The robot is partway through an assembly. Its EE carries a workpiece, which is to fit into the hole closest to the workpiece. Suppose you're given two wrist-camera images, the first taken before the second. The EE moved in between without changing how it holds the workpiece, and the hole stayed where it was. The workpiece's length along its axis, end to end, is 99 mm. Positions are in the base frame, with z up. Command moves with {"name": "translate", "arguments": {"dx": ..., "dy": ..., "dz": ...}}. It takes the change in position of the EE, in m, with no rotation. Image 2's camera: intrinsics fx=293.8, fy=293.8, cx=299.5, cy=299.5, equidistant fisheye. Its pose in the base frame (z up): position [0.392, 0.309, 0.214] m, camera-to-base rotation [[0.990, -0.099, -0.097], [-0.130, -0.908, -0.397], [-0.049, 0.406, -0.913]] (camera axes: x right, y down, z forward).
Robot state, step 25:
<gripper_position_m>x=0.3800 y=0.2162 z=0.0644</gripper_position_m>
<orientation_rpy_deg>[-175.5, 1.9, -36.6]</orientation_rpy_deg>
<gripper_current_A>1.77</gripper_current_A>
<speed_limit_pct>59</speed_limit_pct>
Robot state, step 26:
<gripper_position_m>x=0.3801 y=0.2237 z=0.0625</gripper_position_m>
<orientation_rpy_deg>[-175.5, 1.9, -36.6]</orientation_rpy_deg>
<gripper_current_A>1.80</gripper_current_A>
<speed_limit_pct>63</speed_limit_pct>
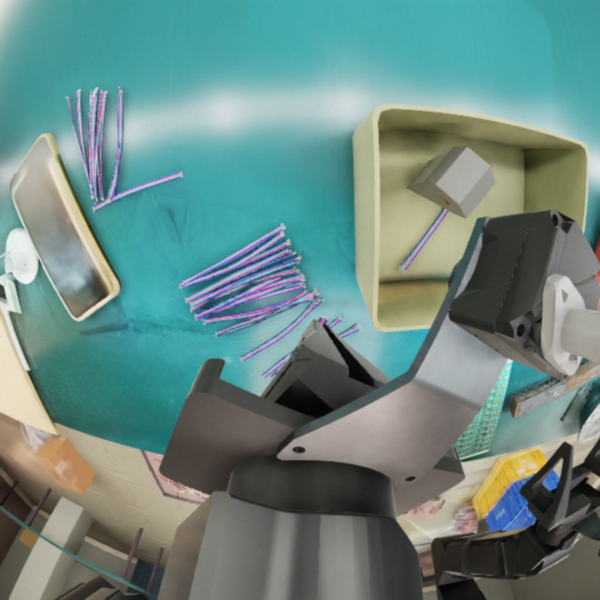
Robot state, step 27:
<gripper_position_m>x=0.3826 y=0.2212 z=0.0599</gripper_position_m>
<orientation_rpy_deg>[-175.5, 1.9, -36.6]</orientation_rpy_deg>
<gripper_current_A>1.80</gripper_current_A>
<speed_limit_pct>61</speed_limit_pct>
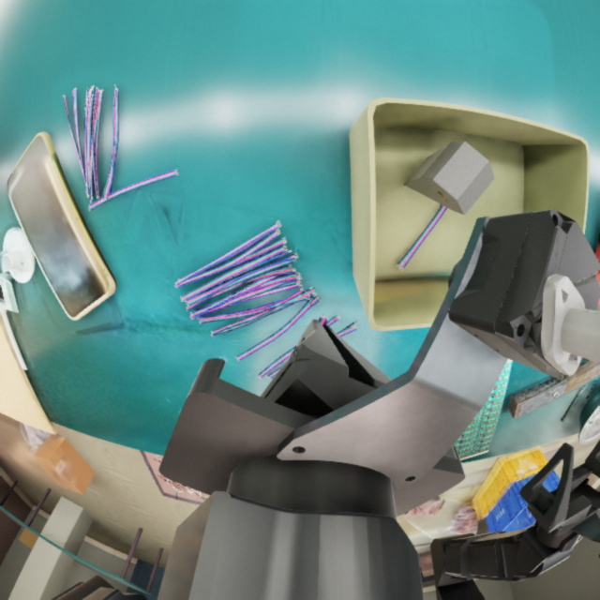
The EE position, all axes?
x=0.3826 y=0.2212 z=0.0599

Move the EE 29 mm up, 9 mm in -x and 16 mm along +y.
{"name": "translate", "arguments": {"dx": -0.0090, "dy": 0.0160, "dz": 0.0290}}
